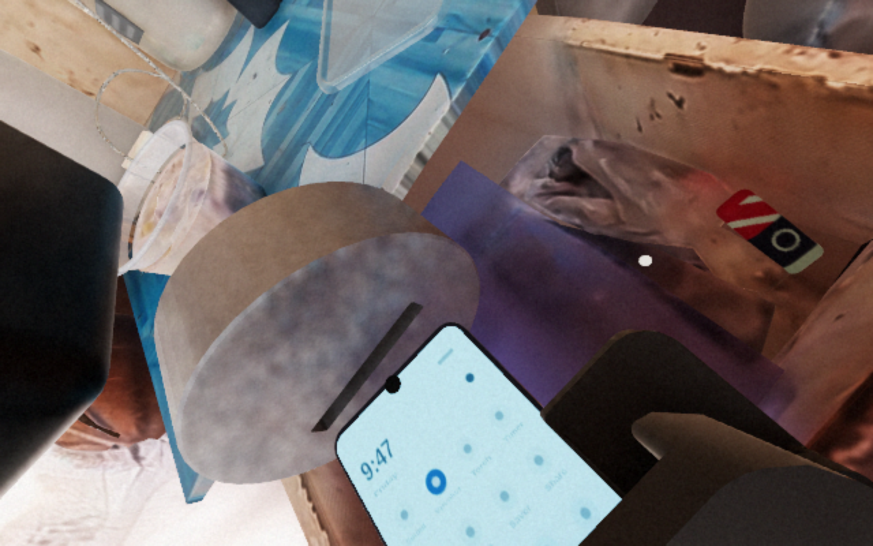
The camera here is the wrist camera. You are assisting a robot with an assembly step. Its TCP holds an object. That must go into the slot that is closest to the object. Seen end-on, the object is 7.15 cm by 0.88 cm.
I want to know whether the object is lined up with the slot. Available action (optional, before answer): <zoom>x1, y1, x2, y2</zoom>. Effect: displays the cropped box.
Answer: <zoom>170, 160, 530, 520</zoom>
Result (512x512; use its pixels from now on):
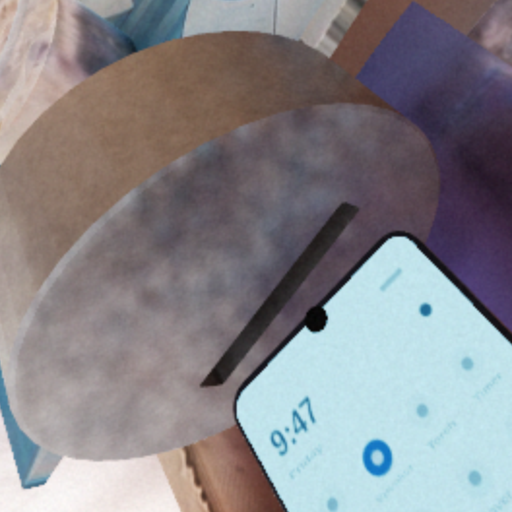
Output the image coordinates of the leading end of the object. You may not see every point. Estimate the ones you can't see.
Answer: (316, 311)
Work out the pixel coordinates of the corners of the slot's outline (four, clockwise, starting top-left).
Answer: (342, 201), (360, 208), (222, 385), (197, 388)
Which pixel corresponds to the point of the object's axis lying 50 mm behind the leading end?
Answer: (434, 469)
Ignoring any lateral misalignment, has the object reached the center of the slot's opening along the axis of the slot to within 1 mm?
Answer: no
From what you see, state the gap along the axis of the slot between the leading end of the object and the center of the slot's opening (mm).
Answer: 12 mm
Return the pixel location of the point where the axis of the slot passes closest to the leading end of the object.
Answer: (300, 328)
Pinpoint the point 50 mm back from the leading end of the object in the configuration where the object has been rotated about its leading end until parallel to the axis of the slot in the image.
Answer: (433, 468)
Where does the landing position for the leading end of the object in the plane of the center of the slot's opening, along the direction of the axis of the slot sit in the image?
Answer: (294, 281)
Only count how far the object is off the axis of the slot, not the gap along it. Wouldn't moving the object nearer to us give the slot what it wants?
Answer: No
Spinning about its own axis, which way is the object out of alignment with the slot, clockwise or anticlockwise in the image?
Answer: It's out clockwise.
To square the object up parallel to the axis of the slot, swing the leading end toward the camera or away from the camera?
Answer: away
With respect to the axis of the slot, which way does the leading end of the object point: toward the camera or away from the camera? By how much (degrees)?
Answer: toward, 4.2 degrees
